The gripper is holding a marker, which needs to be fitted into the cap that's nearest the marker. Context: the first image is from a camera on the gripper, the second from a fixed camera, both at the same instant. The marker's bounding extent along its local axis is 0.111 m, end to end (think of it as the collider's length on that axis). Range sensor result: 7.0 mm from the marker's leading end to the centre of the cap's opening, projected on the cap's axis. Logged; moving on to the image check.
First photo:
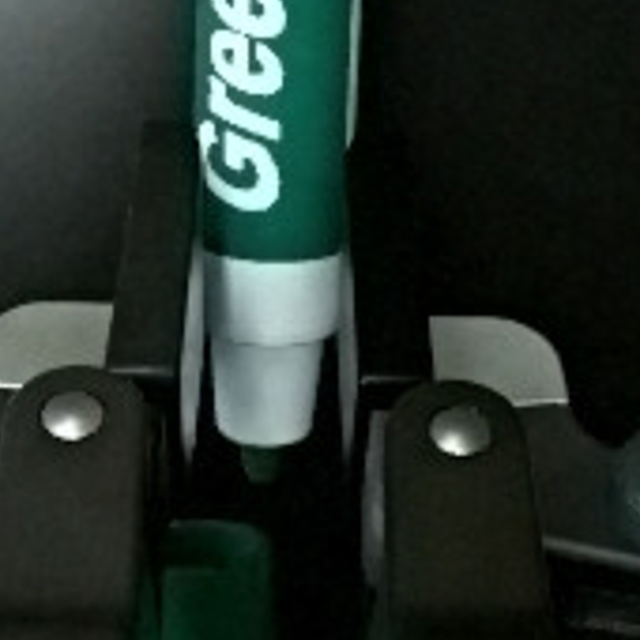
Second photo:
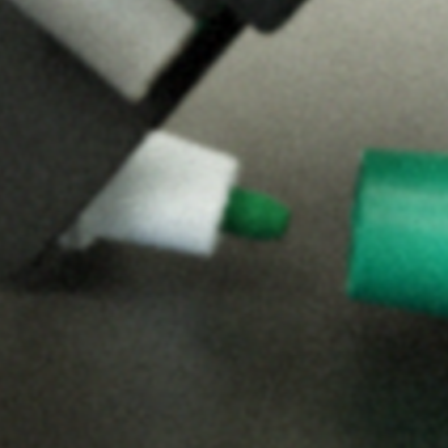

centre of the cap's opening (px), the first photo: [201, 544]
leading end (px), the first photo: [262, 478]
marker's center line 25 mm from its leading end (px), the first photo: [268, 286]
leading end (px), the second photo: [288, 225]
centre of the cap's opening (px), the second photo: [355, 222]
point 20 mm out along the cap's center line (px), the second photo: [163, 201]
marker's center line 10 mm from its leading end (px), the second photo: [200, 201]
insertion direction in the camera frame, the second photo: [0.99, 0.11, 0.02]
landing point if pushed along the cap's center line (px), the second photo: [351, 231]
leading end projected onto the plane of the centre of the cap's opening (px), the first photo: [264, 530]
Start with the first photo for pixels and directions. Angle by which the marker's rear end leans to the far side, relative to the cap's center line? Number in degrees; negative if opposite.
-8
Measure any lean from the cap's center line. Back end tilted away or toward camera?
toward
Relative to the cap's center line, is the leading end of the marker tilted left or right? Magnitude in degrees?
4° left
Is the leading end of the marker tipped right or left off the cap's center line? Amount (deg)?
4° left
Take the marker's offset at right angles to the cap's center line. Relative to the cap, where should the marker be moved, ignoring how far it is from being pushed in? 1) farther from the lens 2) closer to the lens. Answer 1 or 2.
2
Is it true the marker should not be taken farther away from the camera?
Yes
